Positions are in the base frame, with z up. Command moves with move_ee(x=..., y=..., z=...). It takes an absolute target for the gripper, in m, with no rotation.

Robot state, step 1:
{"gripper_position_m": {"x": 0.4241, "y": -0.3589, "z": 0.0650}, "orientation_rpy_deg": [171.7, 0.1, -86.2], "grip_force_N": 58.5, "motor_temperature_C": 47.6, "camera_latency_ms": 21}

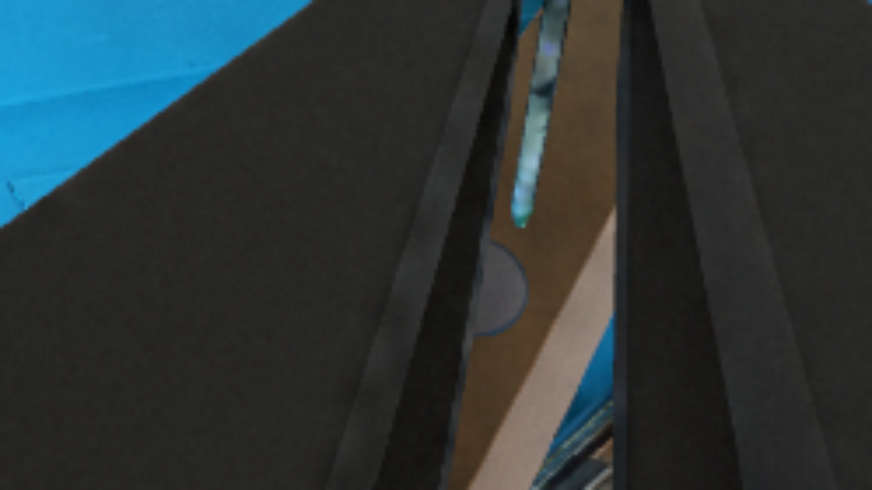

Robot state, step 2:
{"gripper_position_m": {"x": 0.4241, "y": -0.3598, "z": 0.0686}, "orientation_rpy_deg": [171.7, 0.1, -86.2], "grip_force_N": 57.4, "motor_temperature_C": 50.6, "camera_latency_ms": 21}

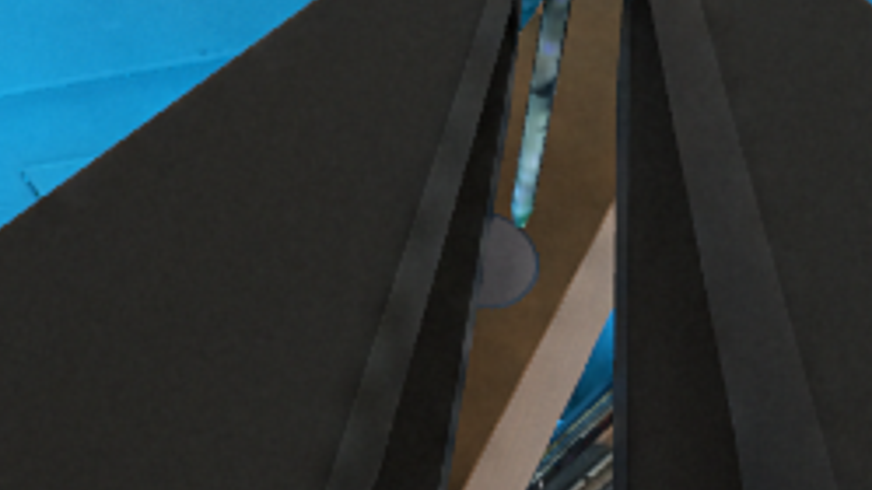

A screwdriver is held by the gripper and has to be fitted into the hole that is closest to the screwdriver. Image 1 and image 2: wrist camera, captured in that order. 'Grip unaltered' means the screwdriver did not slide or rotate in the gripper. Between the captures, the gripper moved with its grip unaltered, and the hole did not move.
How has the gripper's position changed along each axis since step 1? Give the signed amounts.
{"x": 0.0000, "y": -0.0009, "z": 0.0036}
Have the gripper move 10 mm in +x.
move_ee(x=0.4341, y=-0.3598, z=0.0686)
